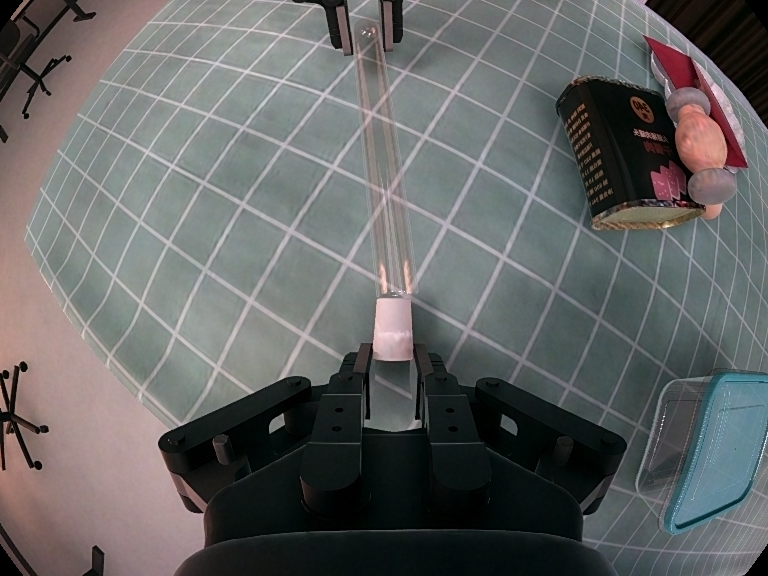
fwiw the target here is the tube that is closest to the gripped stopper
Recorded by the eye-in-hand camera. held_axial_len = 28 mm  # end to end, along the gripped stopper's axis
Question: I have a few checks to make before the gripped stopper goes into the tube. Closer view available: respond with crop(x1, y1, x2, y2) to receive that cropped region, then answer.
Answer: crop(330, 270, 430, 370)
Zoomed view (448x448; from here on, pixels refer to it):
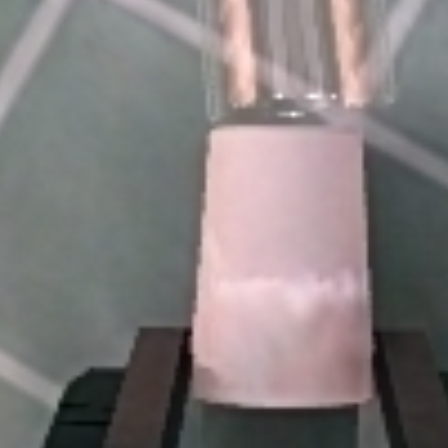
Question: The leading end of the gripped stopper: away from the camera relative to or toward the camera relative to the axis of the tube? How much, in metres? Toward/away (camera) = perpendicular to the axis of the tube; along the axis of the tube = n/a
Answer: Hard to tell from this view: probably between 0.0190 m toward and 0.0040 m away. A closer look or another angle would help.
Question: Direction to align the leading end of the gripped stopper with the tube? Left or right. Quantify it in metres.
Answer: Right, 0.0019 m
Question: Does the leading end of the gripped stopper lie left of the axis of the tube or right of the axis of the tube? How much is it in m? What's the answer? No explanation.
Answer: Left, 0.0019 m
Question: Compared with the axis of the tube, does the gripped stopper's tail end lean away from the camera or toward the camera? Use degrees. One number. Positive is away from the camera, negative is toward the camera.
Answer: 1
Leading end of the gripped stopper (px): (286, 129)
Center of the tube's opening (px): (302, 110)
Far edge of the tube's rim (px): (302, 117)
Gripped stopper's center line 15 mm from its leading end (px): (283, 272)
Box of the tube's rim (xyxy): [216, 97, 388, 121]
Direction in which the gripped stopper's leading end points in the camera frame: [0.02, -1.00, 0.09]
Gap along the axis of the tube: 0.0018 m
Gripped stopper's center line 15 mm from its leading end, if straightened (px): (301, 271)
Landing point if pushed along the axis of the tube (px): (284, 112)
